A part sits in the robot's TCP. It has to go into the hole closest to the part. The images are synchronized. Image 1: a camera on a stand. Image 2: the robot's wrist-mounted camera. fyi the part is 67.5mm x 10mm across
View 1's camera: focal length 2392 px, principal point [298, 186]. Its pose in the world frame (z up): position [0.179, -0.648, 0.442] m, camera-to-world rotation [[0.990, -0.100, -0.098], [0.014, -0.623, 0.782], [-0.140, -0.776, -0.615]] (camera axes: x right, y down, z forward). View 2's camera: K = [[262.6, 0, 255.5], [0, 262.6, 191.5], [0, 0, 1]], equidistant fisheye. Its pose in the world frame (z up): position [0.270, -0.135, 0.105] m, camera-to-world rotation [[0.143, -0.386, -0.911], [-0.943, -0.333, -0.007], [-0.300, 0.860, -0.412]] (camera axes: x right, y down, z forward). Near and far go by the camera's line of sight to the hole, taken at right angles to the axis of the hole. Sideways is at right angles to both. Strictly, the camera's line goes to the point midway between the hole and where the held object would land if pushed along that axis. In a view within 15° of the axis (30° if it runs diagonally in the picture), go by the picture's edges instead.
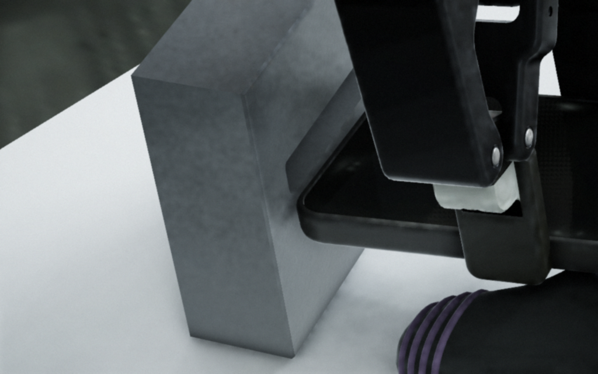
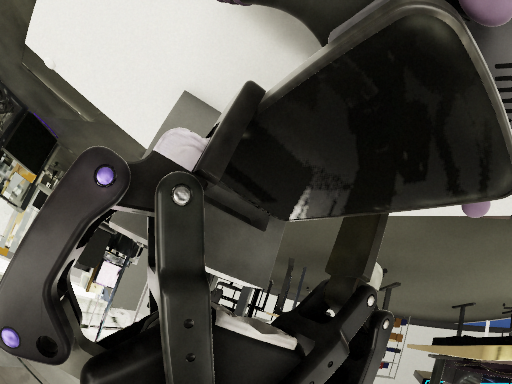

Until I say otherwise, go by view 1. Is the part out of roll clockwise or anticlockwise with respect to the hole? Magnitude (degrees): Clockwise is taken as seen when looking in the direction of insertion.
clockwise, 4°
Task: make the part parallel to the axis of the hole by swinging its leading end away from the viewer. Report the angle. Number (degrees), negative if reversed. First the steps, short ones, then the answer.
If it were straight, the part would be seen about 66° from end-on
It's seen about 63° from end-on
Its rear end leans 66 - 63 = 3° toward the viewer, so its leading end points away from the viewer
=> -3
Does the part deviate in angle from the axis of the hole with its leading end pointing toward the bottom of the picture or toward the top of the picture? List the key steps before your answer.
Leading end at [338, 159]
50 mm back along its center line: [506, 174]
If it were straight, that would be at [507, 190]
The difference has a component of 15.1 px toward the top of the picture
At about 3.76 px/mm, that's 15.1 / 3.76 = 4.0 mm
Its rear end leans asin(4.0 / 50) = 5° that way, so its leading end points toward the bottom of the picture
=> down
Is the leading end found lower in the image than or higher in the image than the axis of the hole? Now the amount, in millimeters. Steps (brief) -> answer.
Leading end at [338, 159], hole at [341, 105]
Gap along the axis ≈ 1.9 mm
Pushed straight in, it lands at [332, 158]
Its miss has a component of 53.8 px toward the bottom of the picture
Scale that way ≈ 3.63 px/mm
Offset = 53.8 / 3.63 = 14.8 mm
=> lower, 14.8 mm
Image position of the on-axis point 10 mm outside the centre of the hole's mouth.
[374, 110]
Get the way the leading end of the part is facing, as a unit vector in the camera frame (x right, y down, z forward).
[-0.88, -0.08, 0.46]
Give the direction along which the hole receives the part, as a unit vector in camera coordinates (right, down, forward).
[-0.89, -0.17, 0.41]
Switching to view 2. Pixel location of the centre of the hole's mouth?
[220, 198]
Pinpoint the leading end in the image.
[242, 188]
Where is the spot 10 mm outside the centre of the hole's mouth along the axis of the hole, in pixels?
[228, 195]
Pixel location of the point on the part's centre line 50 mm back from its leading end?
[292, 172]
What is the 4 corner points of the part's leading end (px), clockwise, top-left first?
[206, 155], [280, 206], [275, 219], [198, 168]
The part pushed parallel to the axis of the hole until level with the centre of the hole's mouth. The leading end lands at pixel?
[240, 189]
